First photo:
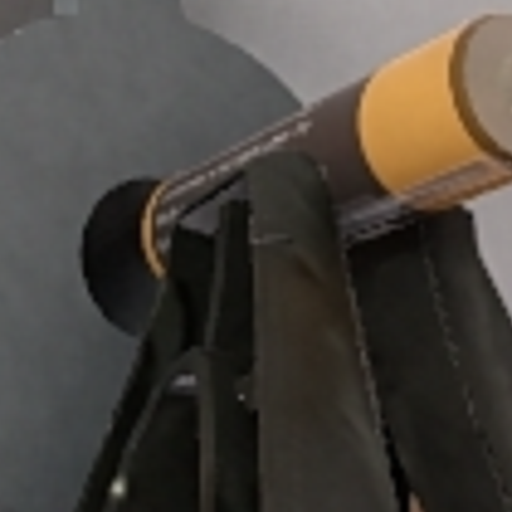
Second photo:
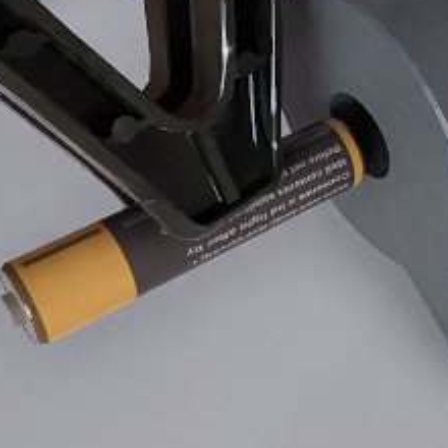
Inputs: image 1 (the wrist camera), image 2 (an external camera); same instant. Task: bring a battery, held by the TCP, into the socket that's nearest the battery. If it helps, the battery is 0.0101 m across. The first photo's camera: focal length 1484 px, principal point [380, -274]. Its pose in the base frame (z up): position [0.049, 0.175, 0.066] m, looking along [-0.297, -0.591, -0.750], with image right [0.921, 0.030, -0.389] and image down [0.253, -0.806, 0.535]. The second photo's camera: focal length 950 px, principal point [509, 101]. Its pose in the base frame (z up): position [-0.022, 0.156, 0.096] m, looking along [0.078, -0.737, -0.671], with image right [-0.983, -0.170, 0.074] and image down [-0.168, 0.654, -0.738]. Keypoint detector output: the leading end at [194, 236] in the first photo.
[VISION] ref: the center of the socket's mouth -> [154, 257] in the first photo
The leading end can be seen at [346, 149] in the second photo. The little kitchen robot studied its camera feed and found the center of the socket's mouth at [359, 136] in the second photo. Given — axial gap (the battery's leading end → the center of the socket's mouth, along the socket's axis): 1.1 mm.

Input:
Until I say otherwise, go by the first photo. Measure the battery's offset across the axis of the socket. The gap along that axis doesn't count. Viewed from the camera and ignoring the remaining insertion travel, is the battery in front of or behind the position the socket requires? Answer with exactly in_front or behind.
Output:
behind

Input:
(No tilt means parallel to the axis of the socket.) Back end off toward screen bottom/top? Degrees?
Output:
Toward screen bottom, 2.8°

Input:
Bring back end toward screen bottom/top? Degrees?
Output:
Toward screen top, 2.8°

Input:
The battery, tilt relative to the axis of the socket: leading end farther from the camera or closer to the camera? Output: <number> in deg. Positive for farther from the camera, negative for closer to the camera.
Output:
2.7
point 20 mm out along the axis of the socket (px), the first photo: [282, 182]
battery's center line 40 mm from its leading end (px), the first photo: [488, 103]
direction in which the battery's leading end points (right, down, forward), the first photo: [-0.56, 0.45, 0.70]
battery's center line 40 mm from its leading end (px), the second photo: [52, 291]
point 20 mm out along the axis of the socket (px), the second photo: [228, 209]
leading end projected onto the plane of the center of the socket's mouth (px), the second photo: [352, 145]
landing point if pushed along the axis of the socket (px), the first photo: [187, 240]

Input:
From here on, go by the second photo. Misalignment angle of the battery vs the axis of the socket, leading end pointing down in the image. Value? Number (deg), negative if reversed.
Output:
3.4

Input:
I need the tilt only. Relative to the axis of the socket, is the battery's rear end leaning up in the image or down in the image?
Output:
up
